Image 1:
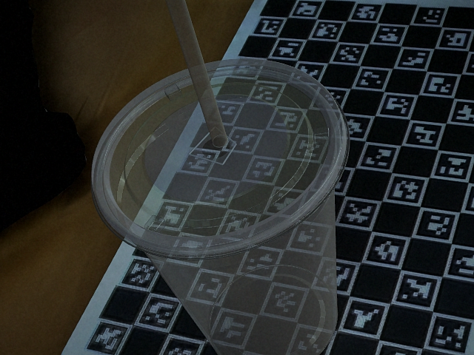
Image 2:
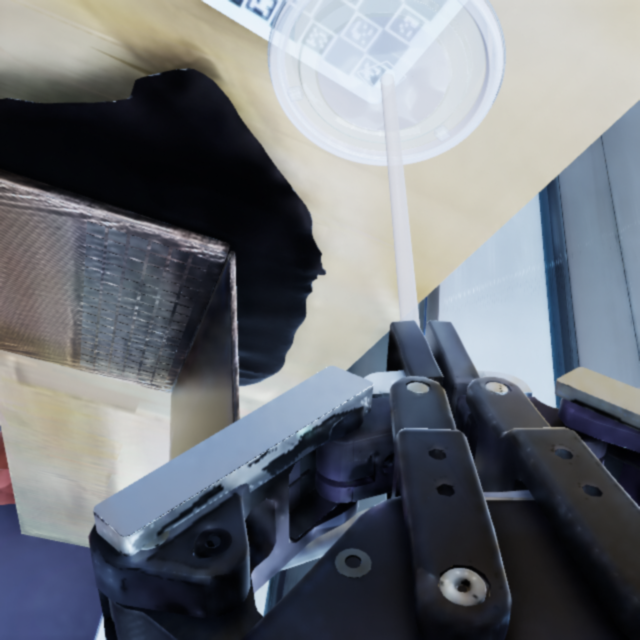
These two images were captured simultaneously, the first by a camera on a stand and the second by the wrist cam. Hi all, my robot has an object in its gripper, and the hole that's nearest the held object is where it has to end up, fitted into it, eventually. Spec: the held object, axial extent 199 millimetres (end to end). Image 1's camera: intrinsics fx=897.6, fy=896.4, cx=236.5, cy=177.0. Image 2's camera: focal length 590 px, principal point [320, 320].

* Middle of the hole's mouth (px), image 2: [379, 80]

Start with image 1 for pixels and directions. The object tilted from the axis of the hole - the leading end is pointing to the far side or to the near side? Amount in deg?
7° to the far side
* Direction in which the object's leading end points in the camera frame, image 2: [0.00, -0.84, 0.54]
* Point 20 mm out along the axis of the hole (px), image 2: [376, 110]

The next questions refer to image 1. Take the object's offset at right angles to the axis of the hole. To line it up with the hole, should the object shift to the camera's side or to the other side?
the other side

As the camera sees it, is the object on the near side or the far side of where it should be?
the near side
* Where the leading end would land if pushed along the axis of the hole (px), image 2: [387, 73]
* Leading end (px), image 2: [387, 79]
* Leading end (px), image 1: [220, 141]
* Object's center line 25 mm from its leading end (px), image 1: [206, 99]
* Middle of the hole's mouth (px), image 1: [212, 145]
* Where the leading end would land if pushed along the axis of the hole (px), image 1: [222, 148]
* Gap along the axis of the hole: 4 mm
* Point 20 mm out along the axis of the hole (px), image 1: [200, 108]

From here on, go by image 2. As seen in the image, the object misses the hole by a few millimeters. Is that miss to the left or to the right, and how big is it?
To the right, 3 mm
